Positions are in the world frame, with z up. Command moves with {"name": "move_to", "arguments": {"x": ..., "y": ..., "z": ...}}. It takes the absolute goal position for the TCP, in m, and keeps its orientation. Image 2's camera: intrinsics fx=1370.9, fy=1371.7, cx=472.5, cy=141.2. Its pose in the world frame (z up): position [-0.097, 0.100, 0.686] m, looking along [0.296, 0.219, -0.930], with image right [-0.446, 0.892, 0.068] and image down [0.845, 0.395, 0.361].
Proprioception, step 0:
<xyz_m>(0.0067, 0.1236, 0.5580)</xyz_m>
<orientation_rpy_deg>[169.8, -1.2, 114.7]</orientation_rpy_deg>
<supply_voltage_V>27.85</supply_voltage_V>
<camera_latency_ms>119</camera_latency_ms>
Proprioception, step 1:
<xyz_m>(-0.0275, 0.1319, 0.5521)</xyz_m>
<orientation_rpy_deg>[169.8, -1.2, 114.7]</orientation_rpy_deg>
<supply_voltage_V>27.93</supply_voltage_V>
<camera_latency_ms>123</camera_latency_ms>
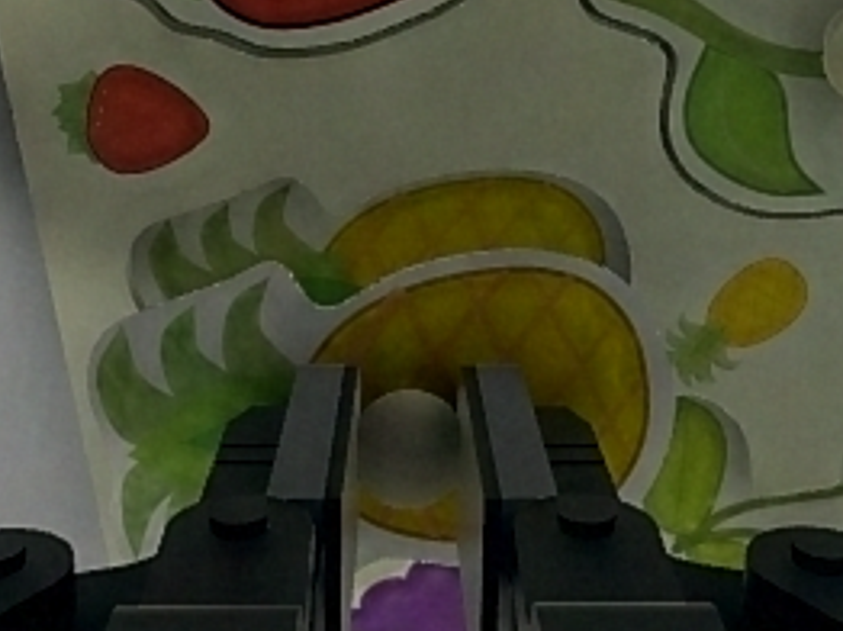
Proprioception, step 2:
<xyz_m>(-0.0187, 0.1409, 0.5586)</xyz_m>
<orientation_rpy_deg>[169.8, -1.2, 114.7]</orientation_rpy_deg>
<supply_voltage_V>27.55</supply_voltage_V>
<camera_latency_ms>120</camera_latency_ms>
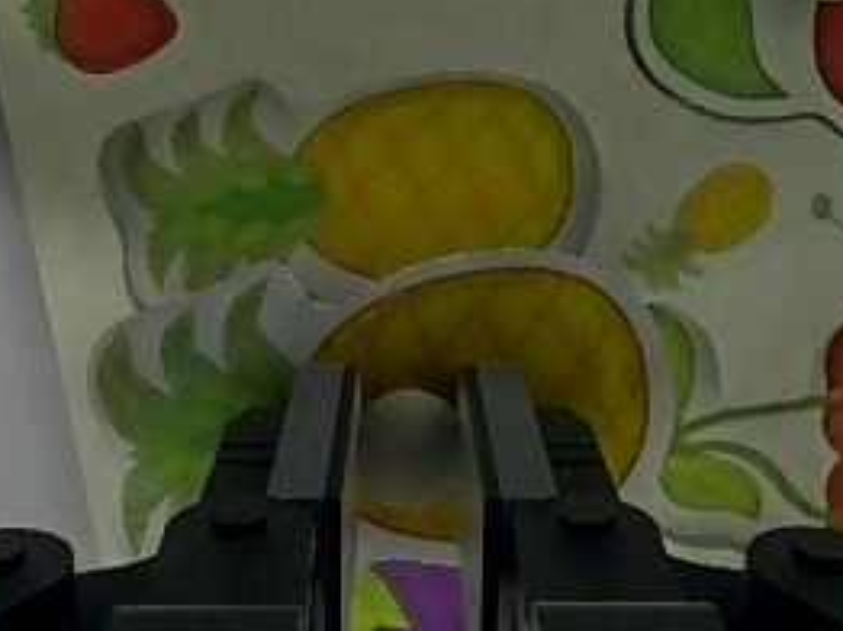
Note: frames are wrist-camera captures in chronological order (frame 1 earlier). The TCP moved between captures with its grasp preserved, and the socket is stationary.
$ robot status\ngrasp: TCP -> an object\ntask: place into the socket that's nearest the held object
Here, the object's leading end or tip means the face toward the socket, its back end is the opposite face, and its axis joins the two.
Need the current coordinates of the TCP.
(-0.0187, 0.1409, 0.5586)
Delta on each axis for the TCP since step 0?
(-0.0254, 0.0173, 0.0006)
